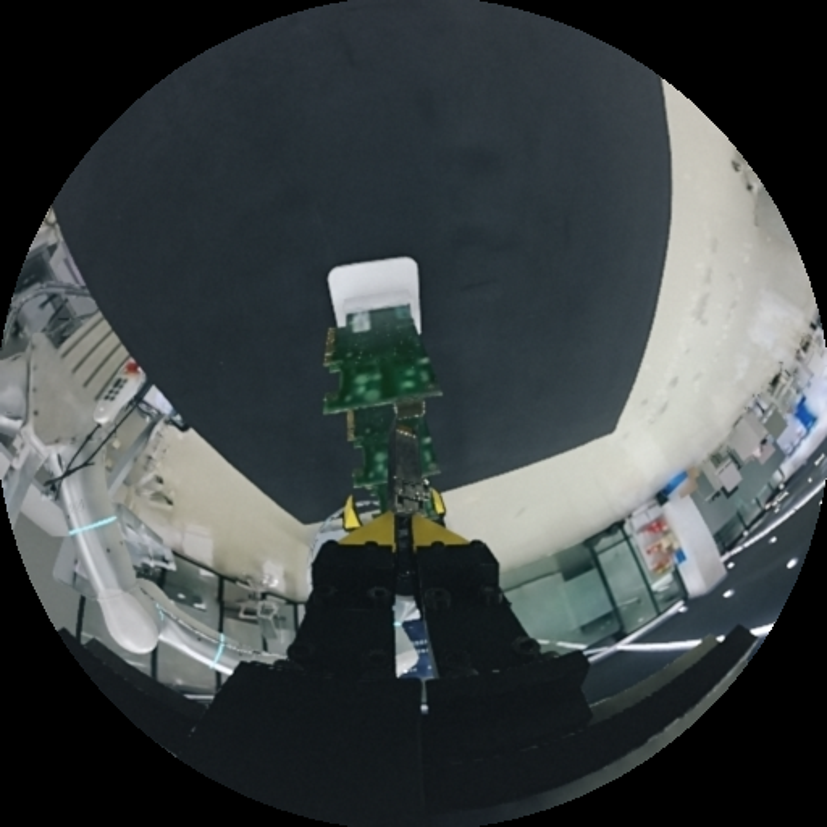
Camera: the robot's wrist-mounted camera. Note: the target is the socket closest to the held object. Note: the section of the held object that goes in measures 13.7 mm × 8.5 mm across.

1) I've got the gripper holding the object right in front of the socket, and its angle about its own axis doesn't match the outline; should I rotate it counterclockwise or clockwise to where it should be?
Rotate it 30° counterclockwise.

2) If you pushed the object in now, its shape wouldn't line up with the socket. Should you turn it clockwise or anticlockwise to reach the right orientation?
Turn it anticlockwise.

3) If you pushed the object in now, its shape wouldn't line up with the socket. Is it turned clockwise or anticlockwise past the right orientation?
It's turned clockwise past it.

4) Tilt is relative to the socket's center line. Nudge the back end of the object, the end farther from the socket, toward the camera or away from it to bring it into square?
Away from it

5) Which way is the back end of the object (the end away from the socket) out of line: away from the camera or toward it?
Toward it

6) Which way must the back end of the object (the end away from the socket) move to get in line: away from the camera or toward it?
Away from the camera

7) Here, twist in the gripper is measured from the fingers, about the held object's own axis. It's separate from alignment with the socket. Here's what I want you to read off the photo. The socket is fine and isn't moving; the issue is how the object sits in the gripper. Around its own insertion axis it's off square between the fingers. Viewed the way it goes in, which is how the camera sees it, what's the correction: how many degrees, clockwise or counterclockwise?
23 degrees counterclockwise

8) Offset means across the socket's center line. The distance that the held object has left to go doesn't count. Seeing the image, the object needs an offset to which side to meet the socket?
The right

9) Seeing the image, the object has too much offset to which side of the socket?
The left

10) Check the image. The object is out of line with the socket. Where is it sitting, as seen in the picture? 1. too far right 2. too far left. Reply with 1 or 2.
2

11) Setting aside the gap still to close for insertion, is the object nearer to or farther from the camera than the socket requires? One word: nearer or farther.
farther

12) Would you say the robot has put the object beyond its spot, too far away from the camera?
Yes

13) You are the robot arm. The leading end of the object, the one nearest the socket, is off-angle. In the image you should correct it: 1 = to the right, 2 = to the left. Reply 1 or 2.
2

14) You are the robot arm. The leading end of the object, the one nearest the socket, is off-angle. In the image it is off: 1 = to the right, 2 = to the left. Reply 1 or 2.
1

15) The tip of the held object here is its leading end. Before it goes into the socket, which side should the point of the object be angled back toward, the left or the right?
It should be angled back toward the left.
